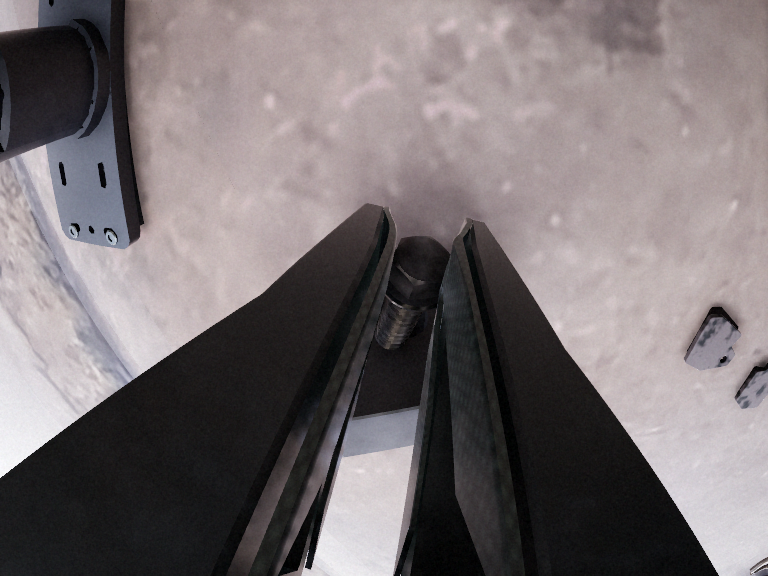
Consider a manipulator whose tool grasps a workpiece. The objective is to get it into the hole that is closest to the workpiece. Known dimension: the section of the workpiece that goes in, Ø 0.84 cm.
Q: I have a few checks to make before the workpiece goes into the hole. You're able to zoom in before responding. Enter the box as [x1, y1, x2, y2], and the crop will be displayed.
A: [250, 230, 470, 450]
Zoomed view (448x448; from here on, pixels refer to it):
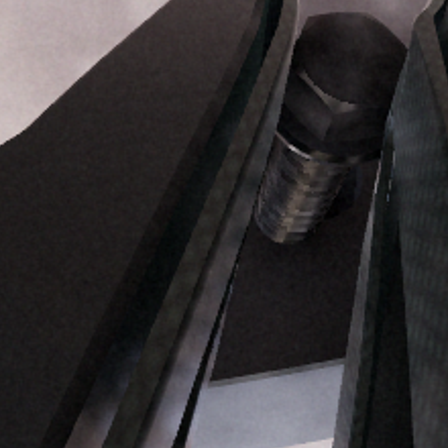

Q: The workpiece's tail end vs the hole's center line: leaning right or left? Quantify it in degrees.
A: 10 degrees right

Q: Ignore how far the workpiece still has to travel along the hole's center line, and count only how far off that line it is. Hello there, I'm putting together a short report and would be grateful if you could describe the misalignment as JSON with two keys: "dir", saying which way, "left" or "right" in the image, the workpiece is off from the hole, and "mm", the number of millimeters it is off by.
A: {"dir": "left", "mm": 2.7}

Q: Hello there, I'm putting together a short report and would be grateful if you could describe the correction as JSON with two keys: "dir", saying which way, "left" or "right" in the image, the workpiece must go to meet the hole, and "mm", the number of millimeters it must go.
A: {"dir": "right", "mm": 2.7}

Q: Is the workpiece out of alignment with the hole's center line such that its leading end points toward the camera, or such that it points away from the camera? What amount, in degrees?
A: 11 degrees away

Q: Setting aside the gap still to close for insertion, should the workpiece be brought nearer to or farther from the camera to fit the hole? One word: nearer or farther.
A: farther

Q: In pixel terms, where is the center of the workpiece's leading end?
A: [287, 213]

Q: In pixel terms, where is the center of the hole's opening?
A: [309, 177]

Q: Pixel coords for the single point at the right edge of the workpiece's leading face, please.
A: [322, 215]

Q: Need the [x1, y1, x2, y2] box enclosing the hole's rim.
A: [255, 136, 363, 222]

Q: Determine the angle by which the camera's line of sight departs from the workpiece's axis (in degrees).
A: 26

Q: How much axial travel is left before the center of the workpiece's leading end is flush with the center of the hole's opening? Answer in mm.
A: 1.7 mm

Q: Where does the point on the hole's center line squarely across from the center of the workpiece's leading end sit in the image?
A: [309, 169]

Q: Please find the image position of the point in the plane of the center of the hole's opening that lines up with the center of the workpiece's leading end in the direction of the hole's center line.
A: [287, 220]
